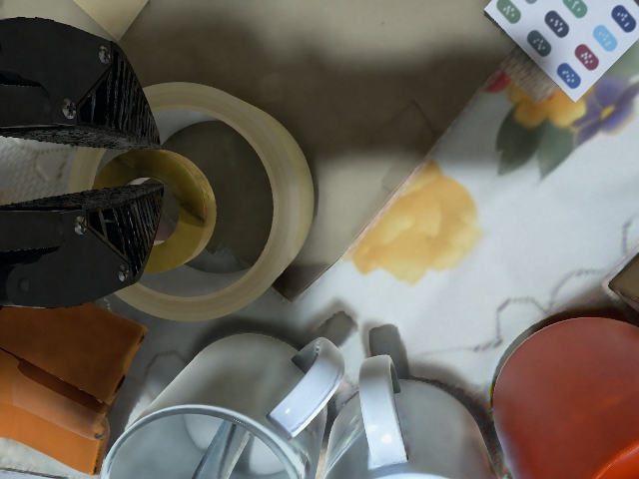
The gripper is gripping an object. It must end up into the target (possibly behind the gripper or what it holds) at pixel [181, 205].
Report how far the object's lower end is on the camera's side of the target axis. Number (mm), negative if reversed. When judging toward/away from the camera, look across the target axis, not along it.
-7.0

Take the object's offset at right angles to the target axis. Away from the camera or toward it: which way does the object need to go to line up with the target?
toward

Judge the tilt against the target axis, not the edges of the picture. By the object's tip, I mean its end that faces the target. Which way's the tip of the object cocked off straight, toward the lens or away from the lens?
Toward

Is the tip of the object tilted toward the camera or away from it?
toward

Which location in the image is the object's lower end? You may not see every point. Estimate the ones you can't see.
(160,209)

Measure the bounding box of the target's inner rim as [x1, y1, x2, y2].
[92, 109, 273, 297]

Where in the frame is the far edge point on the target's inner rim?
(95,223)

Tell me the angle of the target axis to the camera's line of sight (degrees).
22

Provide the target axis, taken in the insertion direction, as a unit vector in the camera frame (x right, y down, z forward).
[0.11, -0.14, 0.98]

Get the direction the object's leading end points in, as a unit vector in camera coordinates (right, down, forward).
[0.16, -0.15, 0.98]

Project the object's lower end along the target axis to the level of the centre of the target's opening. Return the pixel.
(164,208)
